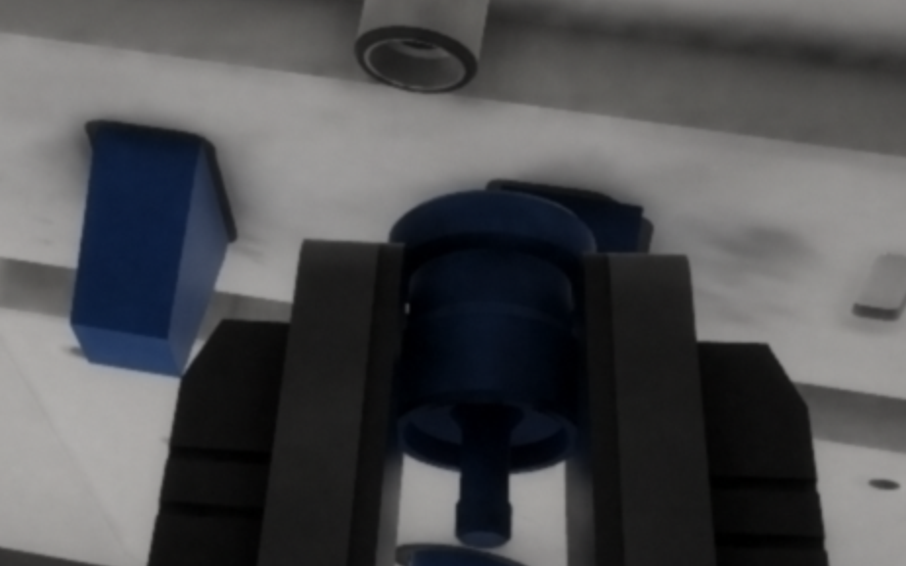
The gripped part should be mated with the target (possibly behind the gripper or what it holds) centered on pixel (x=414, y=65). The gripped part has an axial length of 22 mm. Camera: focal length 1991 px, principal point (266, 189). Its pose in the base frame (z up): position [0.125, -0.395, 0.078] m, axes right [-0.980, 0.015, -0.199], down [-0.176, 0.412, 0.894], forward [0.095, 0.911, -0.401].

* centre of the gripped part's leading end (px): (491, 239)
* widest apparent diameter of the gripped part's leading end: 207 px
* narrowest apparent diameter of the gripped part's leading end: 101 px
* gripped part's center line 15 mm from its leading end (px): (486, 437)
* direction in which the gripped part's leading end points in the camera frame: [0.08, -0.86, 0.51]
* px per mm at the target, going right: 14.9
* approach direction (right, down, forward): [0.20, -0.89, 0.40]
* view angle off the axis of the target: 62.0°
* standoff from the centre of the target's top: 7 mm
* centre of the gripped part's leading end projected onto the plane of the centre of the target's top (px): (507, 144)
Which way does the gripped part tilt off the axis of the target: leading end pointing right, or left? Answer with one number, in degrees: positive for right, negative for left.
-6.9
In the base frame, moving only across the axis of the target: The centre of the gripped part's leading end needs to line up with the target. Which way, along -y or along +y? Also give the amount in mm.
9 mm -y
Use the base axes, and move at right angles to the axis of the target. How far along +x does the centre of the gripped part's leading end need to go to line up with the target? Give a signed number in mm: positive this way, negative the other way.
+7
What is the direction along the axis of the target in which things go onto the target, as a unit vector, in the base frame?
[0.00, 0.00, -1.00]
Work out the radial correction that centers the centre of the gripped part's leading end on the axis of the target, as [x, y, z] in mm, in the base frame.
[7.2, -9.3, 0.0]
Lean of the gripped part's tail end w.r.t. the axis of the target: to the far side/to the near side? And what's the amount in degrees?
6.5° to the near side
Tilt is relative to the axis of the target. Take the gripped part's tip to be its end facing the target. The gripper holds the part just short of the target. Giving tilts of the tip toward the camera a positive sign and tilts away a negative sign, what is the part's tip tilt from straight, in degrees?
-6.5°
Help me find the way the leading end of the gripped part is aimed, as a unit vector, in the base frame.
[0.12, 0.11, -0.99]
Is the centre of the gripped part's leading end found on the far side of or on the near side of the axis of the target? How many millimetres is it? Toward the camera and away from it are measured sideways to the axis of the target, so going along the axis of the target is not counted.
9 mm to the far side
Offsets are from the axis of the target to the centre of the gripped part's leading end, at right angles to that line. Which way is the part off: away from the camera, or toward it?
away
